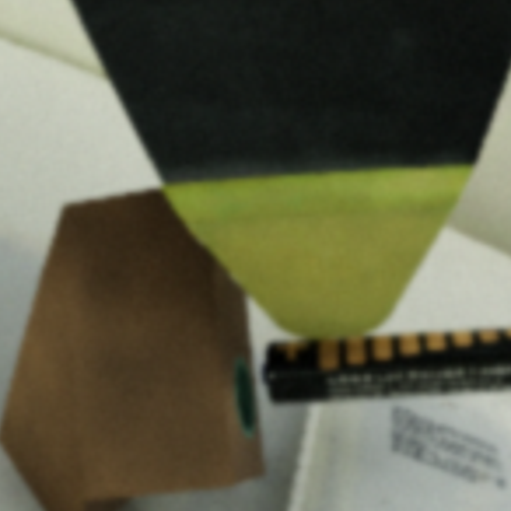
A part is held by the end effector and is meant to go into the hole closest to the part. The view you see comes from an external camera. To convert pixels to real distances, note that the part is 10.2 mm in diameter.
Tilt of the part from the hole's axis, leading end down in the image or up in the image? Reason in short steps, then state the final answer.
Leading end at (262, 374)
30 mm back along its center line: (451, 362)
If it were straight, that would be at (450, 351)
The difference has a component of 11.2 px down in the image
At about 6.35 px/mm, that's 11.2 / 6.35 = 1.8 mm
Its rear end leans asin(1.8 / 30) = 3° that way, so its leading end points up in the image
=> Up
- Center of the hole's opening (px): (244, 397)
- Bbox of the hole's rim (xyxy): [236, 363, 253, 431]
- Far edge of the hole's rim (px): (252, 395)
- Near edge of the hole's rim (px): (237, 398)
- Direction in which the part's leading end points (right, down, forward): [-1.00, 0.06, -0.04]
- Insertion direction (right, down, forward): [-0.99, 0.12, 0.02]
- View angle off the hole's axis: 77°
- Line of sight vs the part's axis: 82°
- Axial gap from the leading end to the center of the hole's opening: 3.6 mm
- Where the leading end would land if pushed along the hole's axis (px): (240, 376)
